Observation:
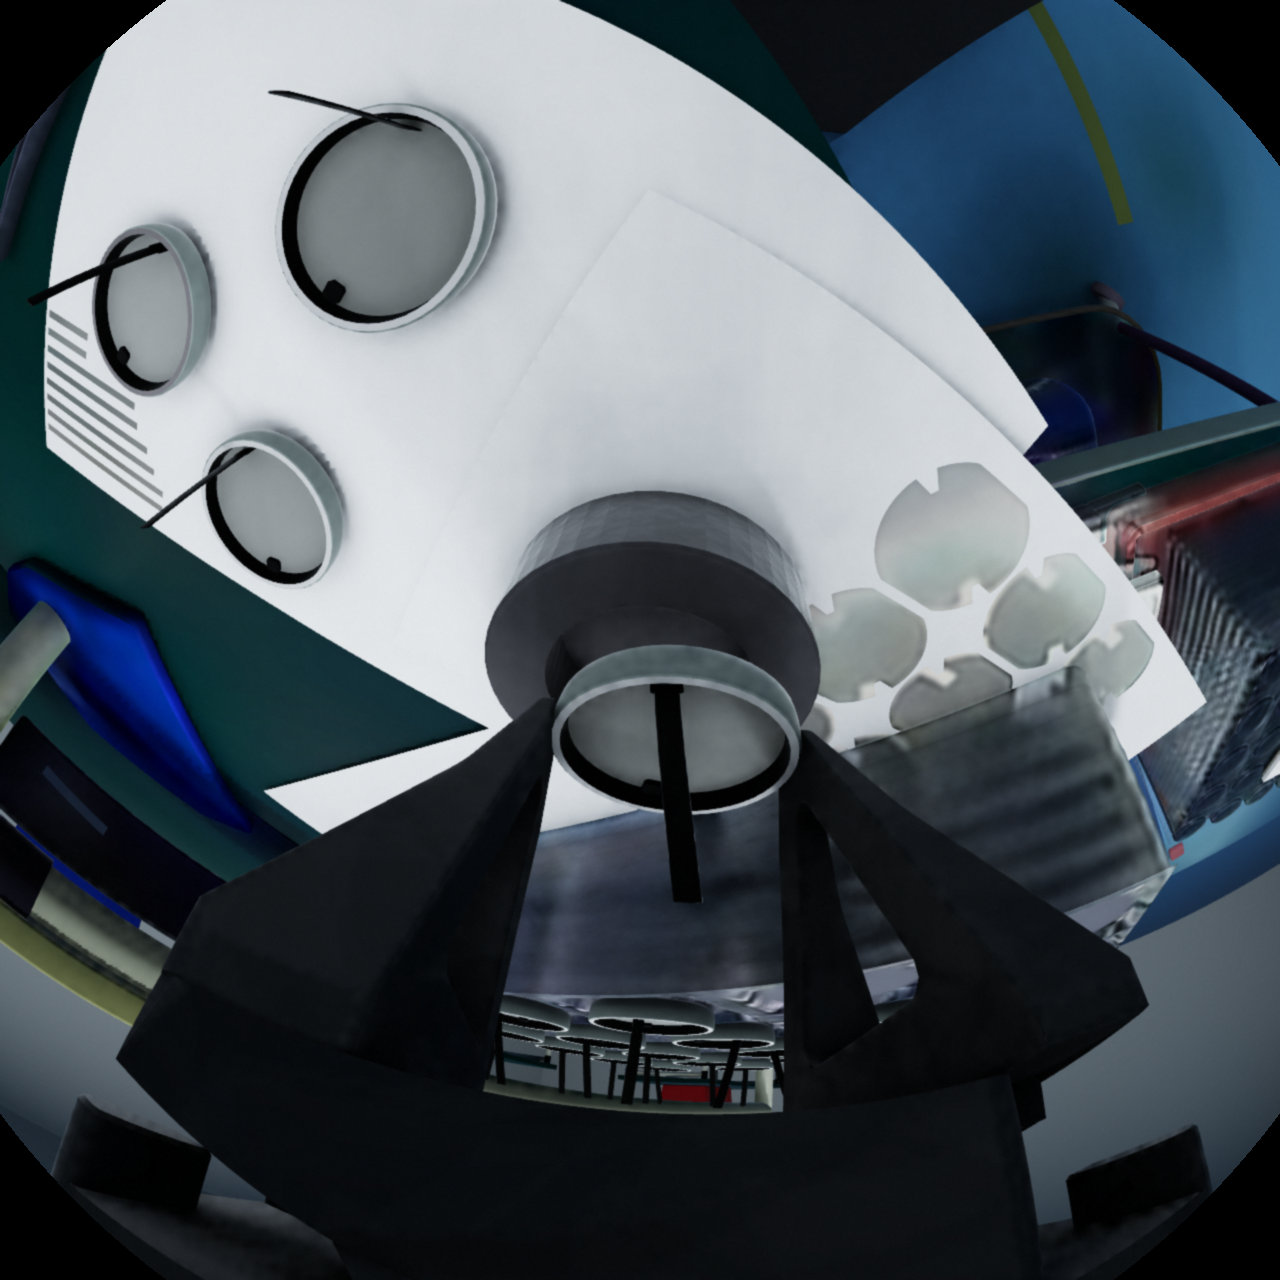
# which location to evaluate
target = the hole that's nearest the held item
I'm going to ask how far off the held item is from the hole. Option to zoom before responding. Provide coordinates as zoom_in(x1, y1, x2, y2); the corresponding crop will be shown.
zoom_in(440, 370, 1170, 1100)
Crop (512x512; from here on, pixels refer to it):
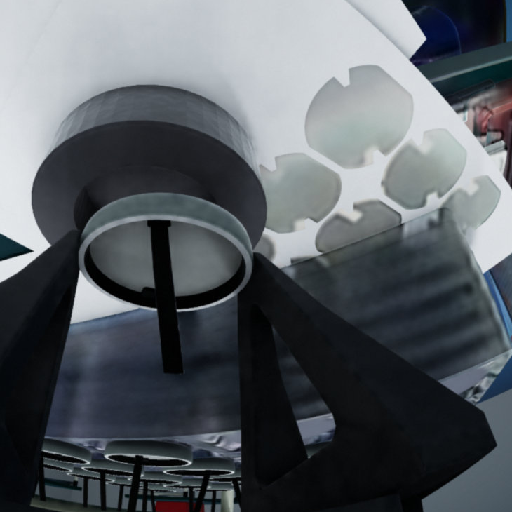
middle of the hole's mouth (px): (146,224)
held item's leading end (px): (166,245)
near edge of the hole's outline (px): (150,165)
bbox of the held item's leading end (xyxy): [87, 188, 247, 286]
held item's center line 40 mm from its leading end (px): (153,383)
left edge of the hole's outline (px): (73,217)
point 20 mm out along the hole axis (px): (141,272)
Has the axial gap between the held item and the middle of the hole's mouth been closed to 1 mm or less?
no
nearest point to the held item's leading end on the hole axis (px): (142,265)
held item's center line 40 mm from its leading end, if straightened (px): (156,380)
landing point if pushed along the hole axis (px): (169,203)
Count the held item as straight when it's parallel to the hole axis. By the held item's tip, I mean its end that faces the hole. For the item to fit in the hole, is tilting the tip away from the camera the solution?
Yes
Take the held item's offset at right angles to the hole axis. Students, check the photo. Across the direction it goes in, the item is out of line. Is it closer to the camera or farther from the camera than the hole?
Closer
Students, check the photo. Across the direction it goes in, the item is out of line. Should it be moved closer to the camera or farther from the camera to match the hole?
Farther
